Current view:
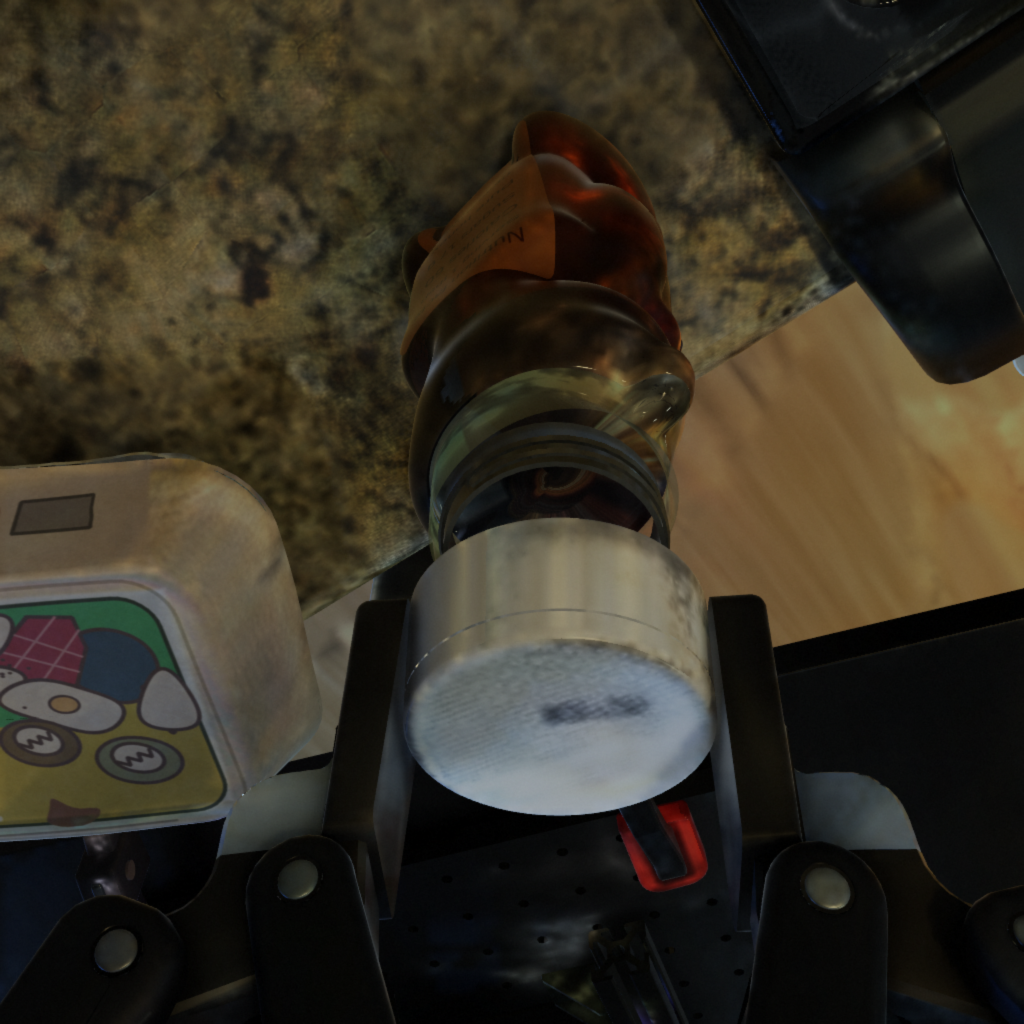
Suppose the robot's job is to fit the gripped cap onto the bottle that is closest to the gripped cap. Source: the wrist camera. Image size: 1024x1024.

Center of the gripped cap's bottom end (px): [557, 620]
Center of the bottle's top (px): [554, 559]
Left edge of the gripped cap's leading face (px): [410, 625]
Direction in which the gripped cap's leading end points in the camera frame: [0.01, -0.70, 0.71]
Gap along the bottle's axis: 13 mm
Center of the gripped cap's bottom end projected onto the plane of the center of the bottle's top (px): [554, 568]
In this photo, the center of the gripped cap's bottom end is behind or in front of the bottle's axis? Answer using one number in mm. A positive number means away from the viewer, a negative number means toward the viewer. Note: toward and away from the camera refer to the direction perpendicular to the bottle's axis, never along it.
2
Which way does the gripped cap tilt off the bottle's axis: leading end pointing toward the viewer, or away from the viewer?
Toward
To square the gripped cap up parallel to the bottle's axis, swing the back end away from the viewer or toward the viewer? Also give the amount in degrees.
Toward, 12.5 degrees
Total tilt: 12.6 degrees
